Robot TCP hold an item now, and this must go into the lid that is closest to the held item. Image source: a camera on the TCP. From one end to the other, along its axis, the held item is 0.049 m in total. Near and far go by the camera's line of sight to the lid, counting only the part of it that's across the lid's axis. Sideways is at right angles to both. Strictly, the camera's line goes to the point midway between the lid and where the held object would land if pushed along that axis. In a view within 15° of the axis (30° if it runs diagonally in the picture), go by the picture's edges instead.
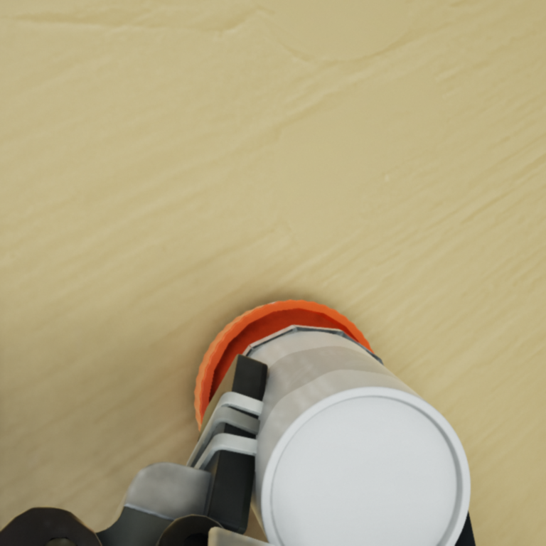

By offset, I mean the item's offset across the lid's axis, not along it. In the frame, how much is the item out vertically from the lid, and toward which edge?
3.0 mm, toward the bottom edge
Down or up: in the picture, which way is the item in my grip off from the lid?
down
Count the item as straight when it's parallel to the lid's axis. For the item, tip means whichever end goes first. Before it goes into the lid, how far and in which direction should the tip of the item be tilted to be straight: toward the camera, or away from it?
8° toward the camera
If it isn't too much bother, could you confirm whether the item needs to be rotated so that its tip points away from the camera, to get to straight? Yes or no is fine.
No
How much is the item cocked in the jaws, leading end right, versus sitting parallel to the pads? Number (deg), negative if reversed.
1
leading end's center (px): [305, 414]
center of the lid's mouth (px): [296, 398]
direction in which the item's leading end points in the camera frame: [-0.16, -0.03, 0.99]
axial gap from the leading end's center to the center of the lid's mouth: 7.1 mm
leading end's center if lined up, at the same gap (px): [307, 402]
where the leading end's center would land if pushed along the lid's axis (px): [295, 410]
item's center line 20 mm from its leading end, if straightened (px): [342, 429]
